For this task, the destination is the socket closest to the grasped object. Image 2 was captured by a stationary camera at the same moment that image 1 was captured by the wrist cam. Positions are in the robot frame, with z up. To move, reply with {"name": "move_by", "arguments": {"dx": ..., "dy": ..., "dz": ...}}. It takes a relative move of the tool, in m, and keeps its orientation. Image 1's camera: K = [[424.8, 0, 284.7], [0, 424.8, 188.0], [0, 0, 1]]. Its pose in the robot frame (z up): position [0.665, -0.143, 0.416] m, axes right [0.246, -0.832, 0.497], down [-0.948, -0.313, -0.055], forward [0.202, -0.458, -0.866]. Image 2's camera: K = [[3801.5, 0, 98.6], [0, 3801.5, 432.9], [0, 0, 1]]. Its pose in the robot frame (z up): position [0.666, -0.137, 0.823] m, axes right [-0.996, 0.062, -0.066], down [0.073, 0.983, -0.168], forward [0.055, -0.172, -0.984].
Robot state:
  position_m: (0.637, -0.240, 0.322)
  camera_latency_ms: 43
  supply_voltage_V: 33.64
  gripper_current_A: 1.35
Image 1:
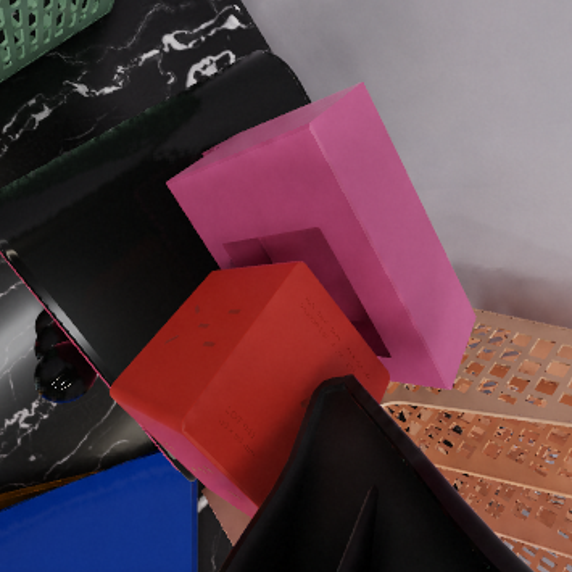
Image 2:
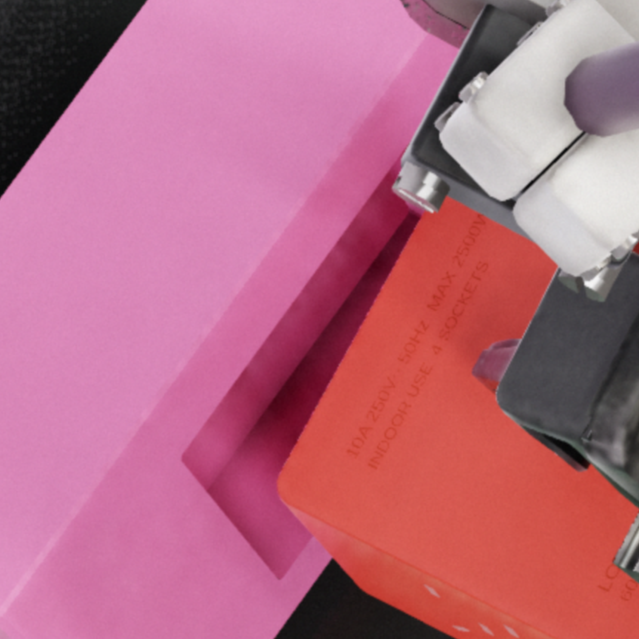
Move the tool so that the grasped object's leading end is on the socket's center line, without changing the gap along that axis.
{"name": "move_by", "arguments": {"dx": 0.002, "dy": 0.003, "dz": -0.002}}

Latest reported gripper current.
1.35 A
